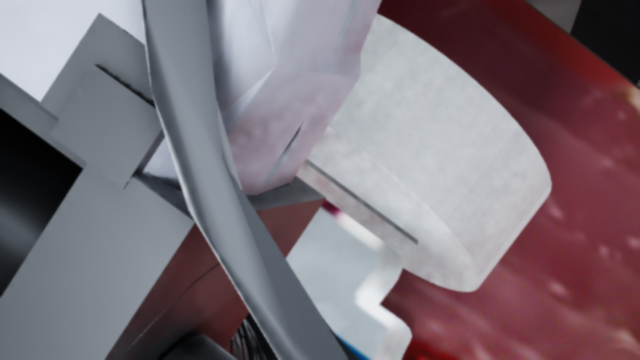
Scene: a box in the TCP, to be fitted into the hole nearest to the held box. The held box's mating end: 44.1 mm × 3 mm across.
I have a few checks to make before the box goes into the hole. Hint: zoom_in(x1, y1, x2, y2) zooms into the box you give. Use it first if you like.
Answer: zoom_in(250, 50, 500, 300)
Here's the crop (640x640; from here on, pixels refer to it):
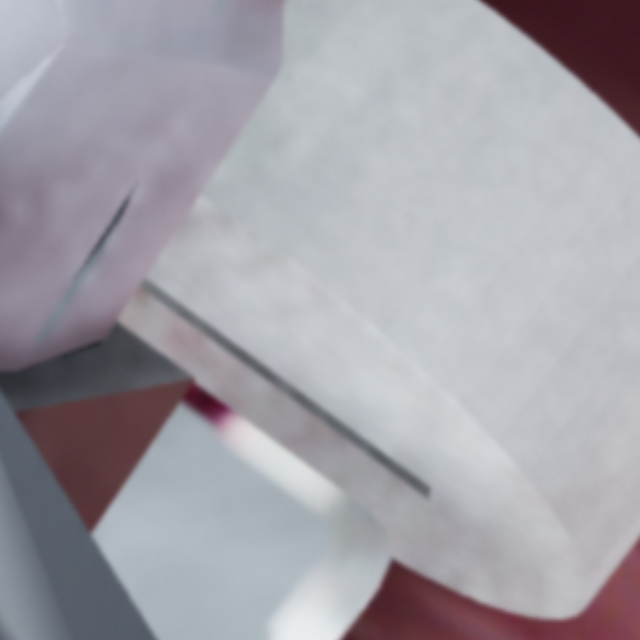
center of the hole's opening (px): x=259, y=368
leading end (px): x=247, y=421
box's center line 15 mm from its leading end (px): x=164, y=532
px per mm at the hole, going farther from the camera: 2.1
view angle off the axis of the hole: 77°
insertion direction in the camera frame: [0.61, -0.76, 0.22]
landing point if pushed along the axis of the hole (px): x=277, y=384
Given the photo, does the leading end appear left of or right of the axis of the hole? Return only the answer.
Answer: right
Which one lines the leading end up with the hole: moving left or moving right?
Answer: left
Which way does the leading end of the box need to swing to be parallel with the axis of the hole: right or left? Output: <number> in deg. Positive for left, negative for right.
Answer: -1
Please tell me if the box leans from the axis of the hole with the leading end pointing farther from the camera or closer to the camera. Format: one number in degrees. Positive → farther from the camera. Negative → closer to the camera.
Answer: -6
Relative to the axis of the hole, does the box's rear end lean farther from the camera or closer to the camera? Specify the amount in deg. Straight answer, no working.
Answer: farther, 6°
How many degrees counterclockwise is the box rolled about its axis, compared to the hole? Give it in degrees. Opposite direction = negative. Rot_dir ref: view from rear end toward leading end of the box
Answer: 2
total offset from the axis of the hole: 2.7 mm
